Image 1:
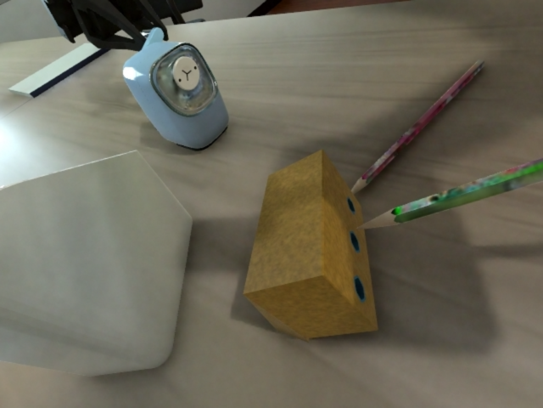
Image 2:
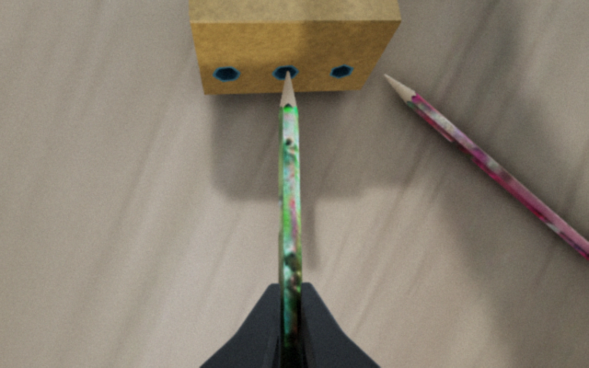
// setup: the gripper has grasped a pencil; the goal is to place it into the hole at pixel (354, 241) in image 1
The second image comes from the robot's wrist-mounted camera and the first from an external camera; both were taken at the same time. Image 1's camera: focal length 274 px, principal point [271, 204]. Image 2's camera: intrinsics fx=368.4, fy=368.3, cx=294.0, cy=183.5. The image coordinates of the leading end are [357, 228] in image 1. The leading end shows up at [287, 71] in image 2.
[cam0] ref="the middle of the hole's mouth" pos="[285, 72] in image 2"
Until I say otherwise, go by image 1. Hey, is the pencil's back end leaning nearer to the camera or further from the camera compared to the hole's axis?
nearer
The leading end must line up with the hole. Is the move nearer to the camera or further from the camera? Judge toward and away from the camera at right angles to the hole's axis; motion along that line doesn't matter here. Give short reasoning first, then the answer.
Image 1: leading end at [357, 228], hole at [354, 241]
Image 2: leading end at [287, 71], hole at [285, 72]
Let g be the gap along the axis, d the offset away from image 1's camera, and s the offset downward in image 1
s ≈ -5.5 mm
In image 1 it looks 2.9 mm out along the axis: 0.96 g + 0.28 d + 0.01 s = 2.9
In image 2 it looks 1.0 mm across the axis (right is positive): 0.5 d - 0.86 s = 1.0
Solving: g = 5.3 mm, d = -7.5 mm
=> further
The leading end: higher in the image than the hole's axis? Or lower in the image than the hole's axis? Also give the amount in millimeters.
higher, 5.5 mm
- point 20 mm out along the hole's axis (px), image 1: [396, 229]
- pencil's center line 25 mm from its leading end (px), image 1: [411, 211]
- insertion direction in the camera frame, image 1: [-0.80, 0.34, 0.49]
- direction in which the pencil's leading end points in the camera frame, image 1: [-0.70, 0.34, 0.63]
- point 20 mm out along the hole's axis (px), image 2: [290, 114]
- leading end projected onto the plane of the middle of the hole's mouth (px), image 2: [286, 60]
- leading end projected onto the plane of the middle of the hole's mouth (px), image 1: [346, 232]
